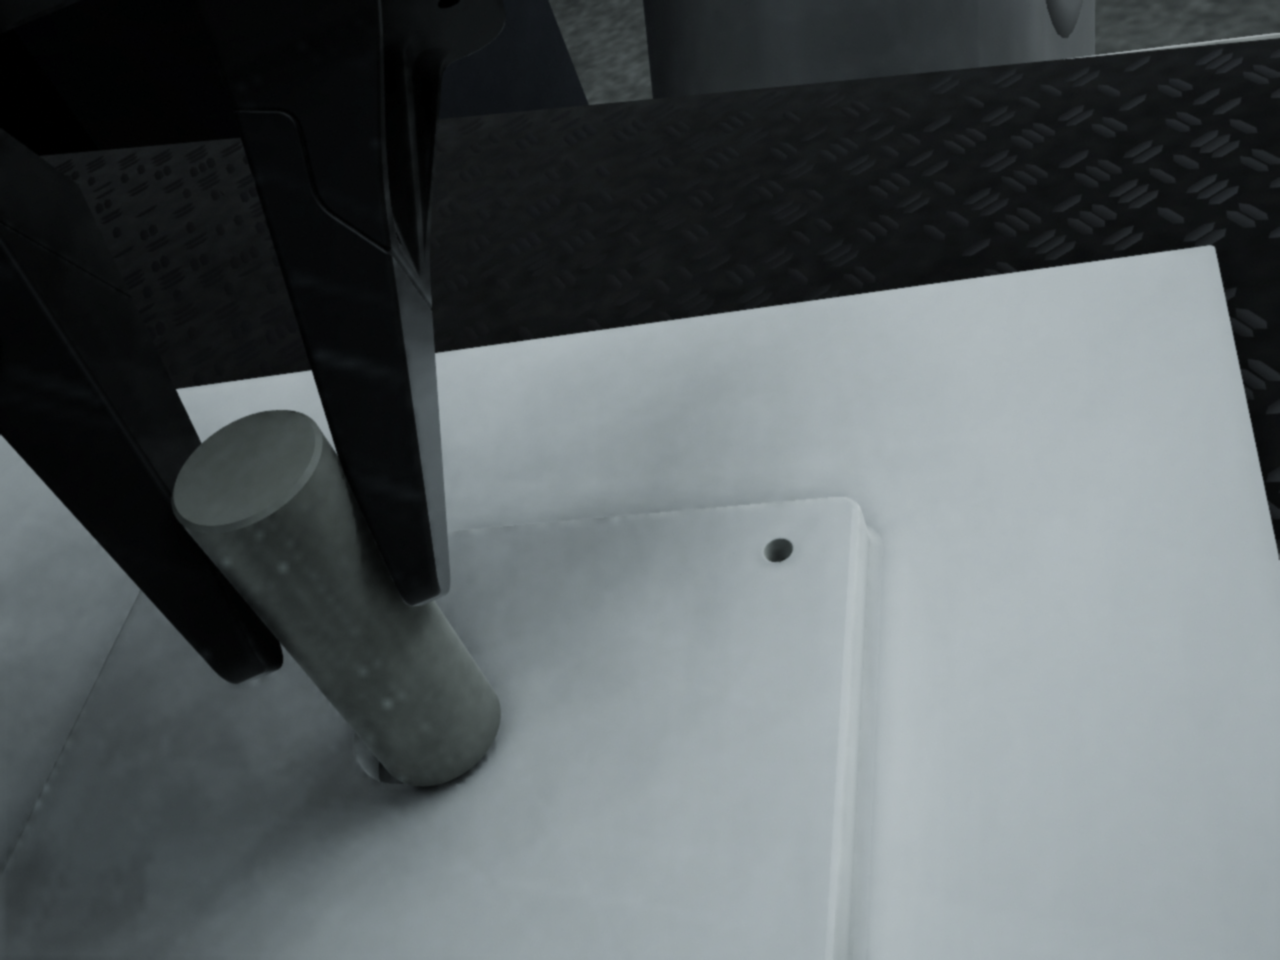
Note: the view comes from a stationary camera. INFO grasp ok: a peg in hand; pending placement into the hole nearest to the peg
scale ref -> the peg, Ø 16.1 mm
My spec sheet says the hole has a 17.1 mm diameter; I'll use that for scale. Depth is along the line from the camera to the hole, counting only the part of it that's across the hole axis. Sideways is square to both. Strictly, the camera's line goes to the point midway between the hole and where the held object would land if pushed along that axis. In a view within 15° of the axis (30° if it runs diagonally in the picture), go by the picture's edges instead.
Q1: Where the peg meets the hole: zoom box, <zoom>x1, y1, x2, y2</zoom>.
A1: <zoom>130, 380, 610, 860</zoom>
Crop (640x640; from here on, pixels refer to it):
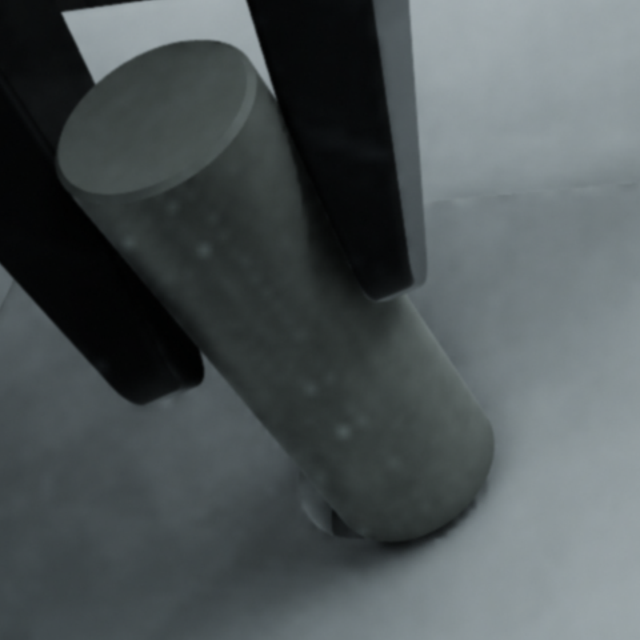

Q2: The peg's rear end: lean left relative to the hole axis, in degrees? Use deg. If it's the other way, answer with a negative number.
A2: -0.7

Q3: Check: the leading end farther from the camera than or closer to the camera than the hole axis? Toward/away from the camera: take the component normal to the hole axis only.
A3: closer

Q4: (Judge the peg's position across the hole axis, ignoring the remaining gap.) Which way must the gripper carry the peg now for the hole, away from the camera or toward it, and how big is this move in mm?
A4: Away from the camera, 4.5 mm.

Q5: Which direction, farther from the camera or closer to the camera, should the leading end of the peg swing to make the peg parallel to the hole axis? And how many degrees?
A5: 1.1 deg closer

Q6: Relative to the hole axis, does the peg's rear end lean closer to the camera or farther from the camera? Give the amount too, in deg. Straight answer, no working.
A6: 1.1 deg closer

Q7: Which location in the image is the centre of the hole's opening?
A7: x=381, y=455

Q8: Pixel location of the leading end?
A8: x=415, y=466

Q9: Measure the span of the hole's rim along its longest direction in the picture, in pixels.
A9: 187

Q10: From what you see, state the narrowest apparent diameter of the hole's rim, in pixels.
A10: 133

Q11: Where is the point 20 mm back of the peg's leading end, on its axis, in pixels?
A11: x=323, y=344

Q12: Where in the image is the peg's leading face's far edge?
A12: x=375, y=416

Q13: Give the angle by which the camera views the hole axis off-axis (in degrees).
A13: 42.6

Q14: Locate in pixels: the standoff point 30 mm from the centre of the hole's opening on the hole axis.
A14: x=229, y=264

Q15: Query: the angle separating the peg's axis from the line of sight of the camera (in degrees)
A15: 40.5

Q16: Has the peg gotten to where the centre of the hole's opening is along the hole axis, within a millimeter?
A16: yes
